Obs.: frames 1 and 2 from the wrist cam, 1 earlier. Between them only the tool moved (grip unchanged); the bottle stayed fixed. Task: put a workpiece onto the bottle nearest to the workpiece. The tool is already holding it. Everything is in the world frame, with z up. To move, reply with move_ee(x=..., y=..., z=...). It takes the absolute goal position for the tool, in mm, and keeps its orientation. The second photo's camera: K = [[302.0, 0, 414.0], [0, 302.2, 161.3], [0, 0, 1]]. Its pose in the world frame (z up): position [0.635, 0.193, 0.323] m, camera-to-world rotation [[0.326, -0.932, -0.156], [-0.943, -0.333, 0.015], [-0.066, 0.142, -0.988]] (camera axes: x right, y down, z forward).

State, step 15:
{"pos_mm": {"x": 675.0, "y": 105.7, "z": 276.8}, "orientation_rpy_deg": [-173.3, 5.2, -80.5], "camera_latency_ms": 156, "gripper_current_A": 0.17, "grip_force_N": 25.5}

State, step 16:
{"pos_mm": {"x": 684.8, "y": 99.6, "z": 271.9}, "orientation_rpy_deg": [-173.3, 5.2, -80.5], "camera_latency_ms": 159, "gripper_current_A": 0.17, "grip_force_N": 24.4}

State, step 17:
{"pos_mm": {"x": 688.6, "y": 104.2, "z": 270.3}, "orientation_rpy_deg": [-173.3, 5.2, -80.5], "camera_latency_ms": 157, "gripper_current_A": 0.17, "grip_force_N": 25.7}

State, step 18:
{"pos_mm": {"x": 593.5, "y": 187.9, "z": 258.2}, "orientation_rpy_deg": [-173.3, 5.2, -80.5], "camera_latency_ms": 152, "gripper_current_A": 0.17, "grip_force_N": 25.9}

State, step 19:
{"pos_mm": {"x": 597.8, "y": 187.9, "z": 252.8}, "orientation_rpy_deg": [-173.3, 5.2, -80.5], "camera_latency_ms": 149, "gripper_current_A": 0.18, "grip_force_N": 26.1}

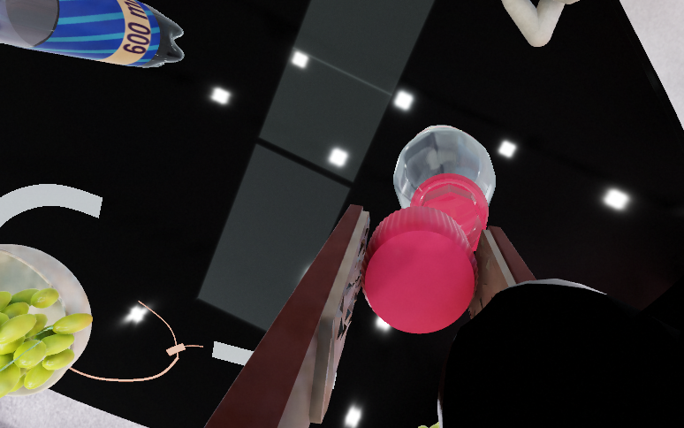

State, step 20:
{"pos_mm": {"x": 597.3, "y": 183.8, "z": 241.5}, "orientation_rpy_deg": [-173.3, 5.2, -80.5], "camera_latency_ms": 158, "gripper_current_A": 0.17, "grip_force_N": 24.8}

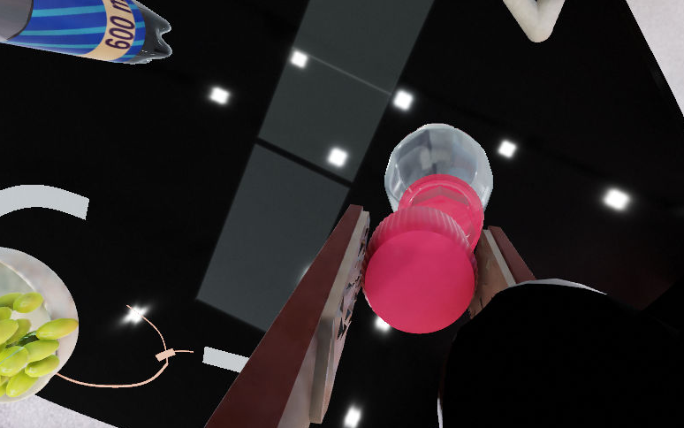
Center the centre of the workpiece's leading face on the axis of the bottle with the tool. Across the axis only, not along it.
move_ee(x=603.7, y=178.9, z=241.5)

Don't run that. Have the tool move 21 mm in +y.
move_ee(x=597.3, y=204.8, z=241.5)

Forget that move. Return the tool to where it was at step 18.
move_ee(x=593.5, y=187.9, z=258.2)
